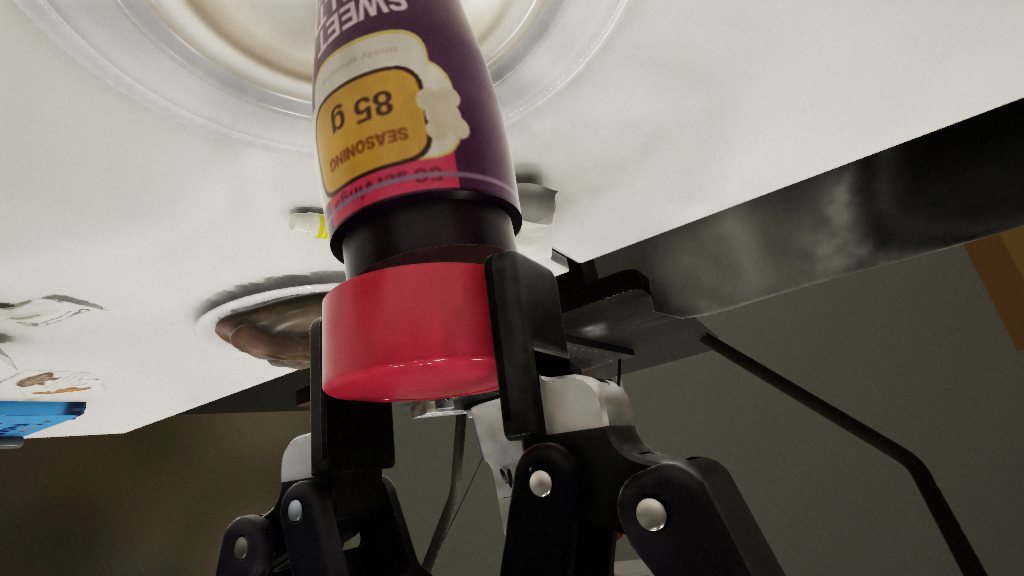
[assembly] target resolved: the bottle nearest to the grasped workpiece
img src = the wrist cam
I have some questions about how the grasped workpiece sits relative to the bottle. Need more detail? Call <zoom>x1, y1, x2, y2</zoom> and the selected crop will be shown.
<zoom>270, 150, 590, 470</zoom>
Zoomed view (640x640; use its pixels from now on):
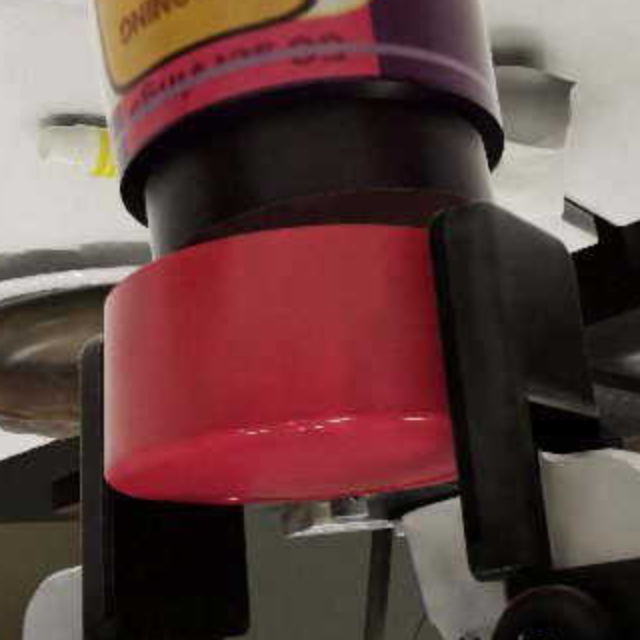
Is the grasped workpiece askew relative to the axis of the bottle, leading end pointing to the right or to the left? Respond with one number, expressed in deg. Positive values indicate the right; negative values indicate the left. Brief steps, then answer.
Leading end at (322, 302)
20 mm back along its center line: (333, 467)
If it were straight, that would be at (349, 465)
The difference has a component of 15.4 px to the left
At about 8.81 px/mm, that's 15.4 / 8.81 = 1.7 mm
Its rear end leans asin(1.7 / 20) = 5° that way, so its leading end points to the right
So: 5
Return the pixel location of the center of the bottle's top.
(333, 262)
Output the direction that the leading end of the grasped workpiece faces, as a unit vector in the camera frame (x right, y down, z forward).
[-0.12, -0.94, 0.32]
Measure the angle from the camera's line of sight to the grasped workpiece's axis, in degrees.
72
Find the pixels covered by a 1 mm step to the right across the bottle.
8.2
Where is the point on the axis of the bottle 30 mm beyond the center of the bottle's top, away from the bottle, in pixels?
(375, 507)
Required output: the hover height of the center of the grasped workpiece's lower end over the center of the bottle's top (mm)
4.7
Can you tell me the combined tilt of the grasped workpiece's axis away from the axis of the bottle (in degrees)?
5
